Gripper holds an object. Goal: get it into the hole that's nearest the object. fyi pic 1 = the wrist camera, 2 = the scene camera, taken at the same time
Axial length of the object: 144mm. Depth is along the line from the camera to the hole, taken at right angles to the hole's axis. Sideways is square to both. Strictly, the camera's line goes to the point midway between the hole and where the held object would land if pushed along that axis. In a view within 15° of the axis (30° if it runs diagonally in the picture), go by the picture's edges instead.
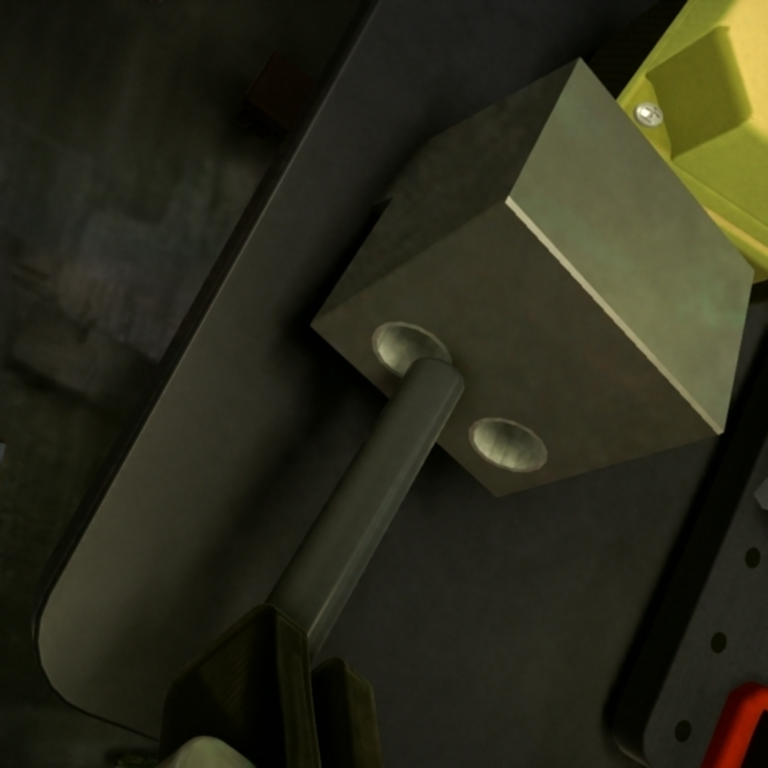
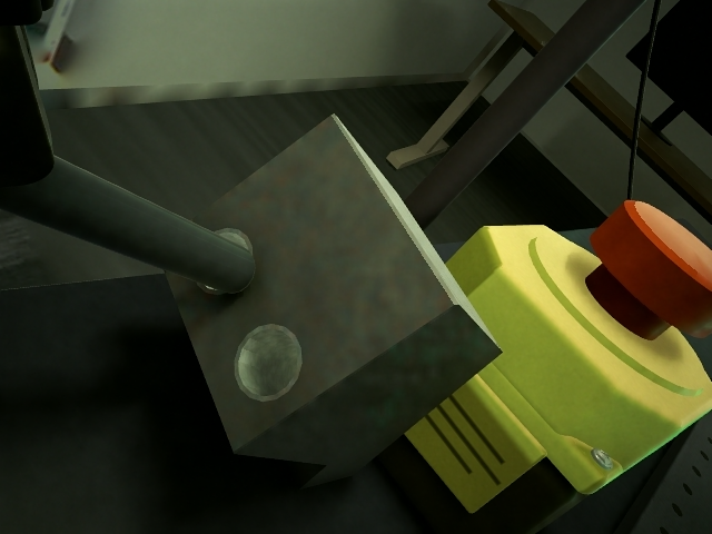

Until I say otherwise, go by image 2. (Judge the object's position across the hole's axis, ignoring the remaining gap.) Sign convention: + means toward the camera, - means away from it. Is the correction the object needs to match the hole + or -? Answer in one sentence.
The correction is -.
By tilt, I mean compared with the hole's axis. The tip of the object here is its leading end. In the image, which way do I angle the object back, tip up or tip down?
Tip down
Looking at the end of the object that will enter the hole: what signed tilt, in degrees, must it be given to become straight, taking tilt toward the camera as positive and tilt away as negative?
-3°
